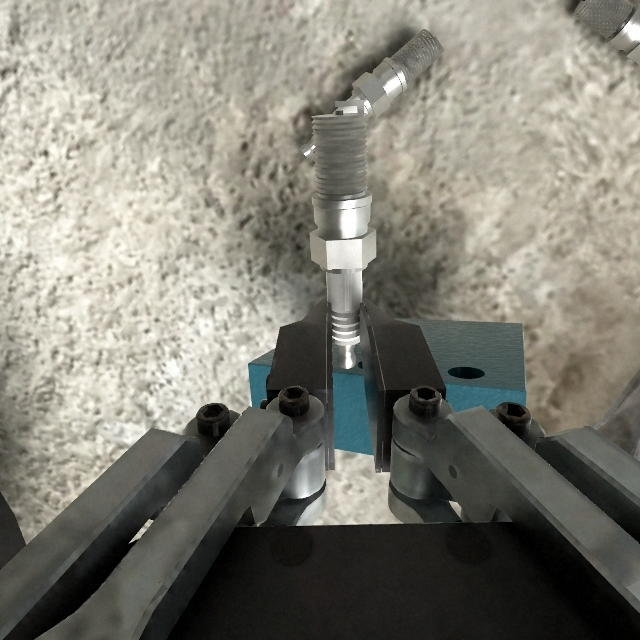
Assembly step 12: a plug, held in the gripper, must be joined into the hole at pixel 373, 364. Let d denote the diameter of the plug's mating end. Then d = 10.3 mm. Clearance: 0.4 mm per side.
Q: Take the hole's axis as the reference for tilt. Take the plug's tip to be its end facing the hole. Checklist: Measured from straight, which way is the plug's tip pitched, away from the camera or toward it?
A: The tip is pitched 15.3° away from the camera.
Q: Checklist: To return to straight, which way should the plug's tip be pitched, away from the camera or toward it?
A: The tip should be pitched 15.3° toward the camera.
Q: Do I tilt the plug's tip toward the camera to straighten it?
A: Yes.
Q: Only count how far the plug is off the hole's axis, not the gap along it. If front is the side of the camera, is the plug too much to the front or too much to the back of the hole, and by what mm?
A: Too much to the front, 7.8 mm.
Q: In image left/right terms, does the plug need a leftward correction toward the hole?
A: No
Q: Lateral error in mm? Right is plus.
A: -8.7 mm
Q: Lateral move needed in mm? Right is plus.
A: 8.7 mm
